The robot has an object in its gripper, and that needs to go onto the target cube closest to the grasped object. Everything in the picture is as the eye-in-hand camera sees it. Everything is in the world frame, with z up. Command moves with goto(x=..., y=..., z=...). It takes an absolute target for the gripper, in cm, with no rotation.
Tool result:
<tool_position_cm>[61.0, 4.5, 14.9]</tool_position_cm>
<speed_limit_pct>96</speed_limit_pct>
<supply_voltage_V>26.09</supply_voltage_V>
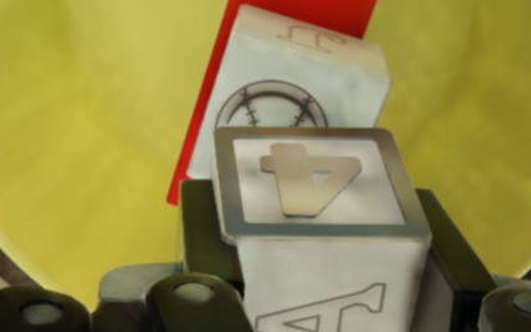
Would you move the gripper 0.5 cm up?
goto(x=61.0, y=4.5, z=15.4)
